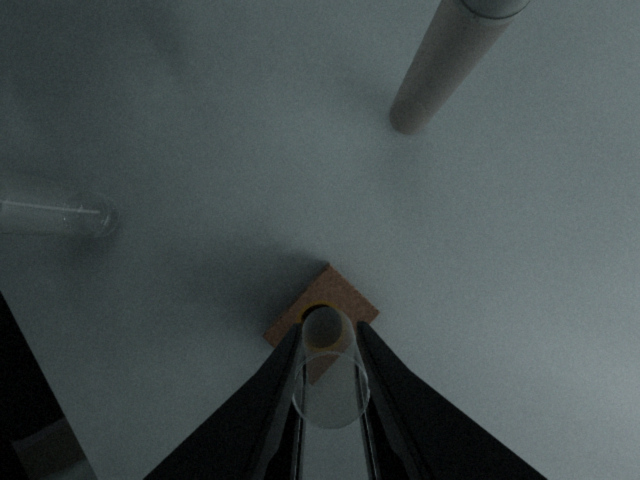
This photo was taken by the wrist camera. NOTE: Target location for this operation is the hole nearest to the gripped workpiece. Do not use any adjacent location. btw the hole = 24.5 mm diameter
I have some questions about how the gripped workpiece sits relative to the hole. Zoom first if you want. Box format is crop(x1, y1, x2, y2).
crop(230, 260, 420, 450)
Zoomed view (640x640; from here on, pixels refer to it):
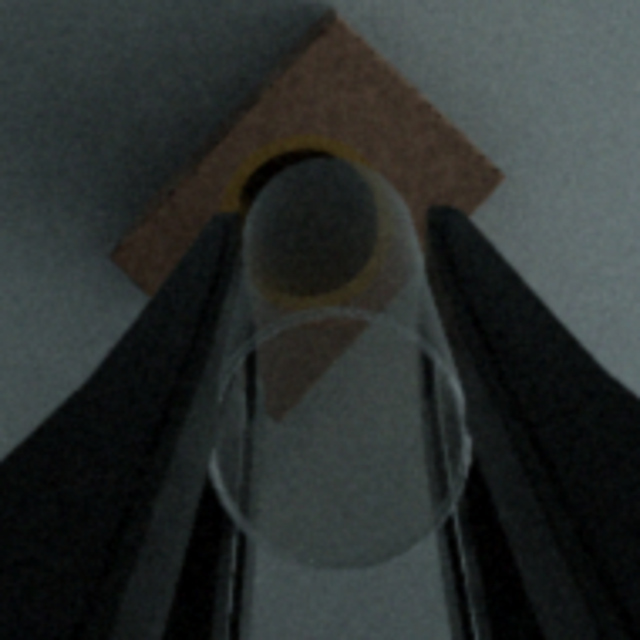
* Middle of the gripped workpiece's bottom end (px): [329, 242]
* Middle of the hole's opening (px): [306, 222]
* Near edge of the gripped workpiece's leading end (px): [327, 157]
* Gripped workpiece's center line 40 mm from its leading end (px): [337, 438]
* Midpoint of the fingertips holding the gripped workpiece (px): [329, 257]
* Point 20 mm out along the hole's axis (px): [305, 269]
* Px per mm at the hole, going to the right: 5.9
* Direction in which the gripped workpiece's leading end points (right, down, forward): [0.02, -0.02, 1.00]
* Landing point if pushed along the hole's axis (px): [326, 193]
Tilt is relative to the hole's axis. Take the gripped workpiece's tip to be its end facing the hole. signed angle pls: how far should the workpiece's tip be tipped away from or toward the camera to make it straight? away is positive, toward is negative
+4°
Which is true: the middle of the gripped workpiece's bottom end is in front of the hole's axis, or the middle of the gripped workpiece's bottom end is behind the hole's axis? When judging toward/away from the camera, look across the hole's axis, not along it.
In front
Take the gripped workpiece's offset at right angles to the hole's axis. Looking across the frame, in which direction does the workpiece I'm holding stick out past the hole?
To the right.
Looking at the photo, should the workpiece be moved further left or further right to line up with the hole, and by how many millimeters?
Further left, 3 mm
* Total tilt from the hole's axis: 4°
